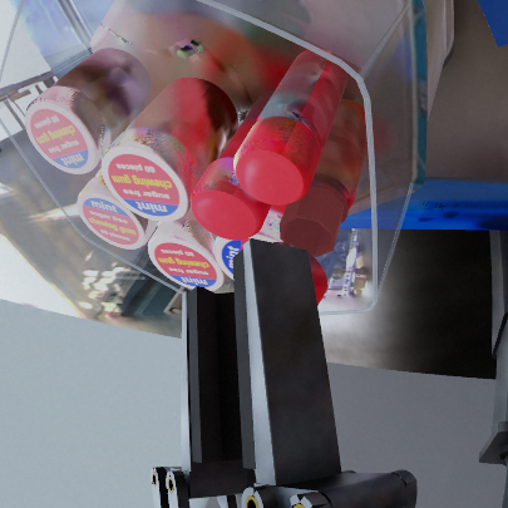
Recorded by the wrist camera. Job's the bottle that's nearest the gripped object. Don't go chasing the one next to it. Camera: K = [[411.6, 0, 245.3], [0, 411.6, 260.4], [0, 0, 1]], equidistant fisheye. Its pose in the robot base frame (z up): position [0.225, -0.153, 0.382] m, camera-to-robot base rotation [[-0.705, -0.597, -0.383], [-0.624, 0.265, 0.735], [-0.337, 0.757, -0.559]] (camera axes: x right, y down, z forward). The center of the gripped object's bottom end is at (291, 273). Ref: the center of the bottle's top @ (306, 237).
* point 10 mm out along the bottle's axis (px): (300, 256)
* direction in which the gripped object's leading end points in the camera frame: [0.50, -0.61, 0.61]
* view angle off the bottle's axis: 50 deg
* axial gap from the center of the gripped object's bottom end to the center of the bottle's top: 17.1 mm
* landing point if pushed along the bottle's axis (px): (303, 239)
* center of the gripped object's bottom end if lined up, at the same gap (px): (295, 270)
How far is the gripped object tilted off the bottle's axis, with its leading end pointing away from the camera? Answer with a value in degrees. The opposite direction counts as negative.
7
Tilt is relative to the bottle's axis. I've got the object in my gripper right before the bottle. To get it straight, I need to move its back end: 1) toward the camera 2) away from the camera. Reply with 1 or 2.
2
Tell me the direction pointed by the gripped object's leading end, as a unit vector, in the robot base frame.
[-0.23, -0.02, -0.97]
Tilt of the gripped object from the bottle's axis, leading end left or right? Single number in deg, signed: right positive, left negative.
11
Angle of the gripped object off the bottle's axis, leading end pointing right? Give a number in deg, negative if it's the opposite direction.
11
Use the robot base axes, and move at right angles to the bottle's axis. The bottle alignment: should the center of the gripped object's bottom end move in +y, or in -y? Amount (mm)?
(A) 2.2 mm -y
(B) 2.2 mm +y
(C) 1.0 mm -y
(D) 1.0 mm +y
A
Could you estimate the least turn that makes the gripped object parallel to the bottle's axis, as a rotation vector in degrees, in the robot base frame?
[1, -13, 0]
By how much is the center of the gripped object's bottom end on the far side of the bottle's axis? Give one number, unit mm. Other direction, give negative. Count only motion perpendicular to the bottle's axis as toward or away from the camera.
2.1
